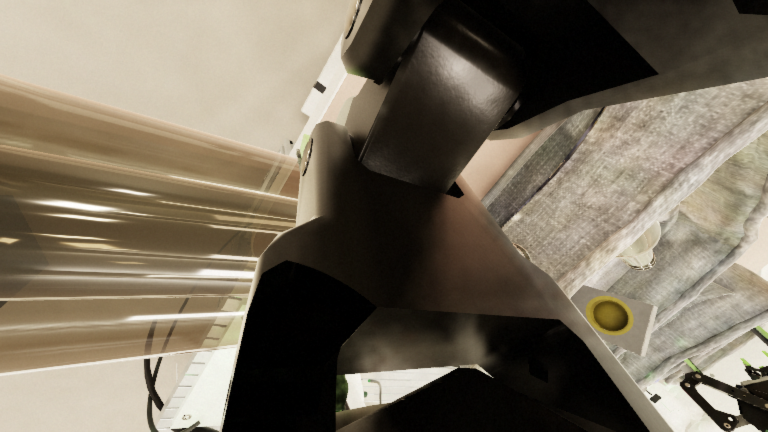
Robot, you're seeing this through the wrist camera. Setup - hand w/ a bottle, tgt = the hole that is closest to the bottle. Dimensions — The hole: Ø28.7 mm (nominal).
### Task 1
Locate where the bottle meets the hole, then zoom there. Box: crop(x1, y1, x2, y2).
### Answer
crop(460, 180, 670, 390)
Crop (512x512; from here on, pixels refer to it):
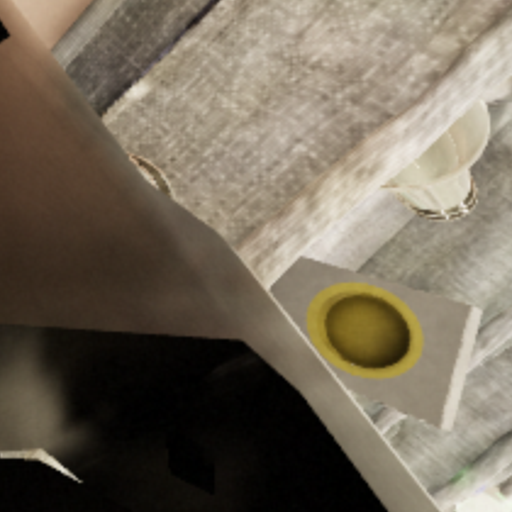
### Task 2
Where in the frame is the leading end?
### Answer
[124, 207]
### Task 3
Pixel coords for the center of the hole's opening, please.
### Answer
[361, 329]
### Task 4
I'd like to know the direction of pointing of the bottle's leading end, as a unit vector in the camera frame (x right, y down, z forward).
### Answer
[0.81, 0.16, 0.56]
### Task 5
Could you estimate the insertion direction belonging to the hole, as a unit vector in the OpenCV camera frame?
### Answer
[0.78, 0.32, 0.53]
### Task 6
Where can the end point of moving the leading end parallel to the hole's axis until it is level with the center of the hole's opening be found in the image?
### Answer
[368, 312]
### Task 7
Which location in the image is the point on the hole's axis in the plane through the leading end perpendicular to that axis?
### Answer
[112, 236]
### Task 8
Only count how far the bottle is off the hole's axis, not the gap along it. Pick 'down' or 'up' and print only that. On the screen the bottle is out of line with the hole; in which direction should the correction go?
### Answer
down
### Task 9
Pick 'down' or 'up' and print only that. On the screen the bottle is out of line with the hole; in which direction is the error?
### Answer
up
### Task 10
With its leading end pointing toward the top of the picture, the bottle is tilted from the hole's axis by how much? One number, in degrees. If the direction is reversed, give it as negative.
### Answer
+9
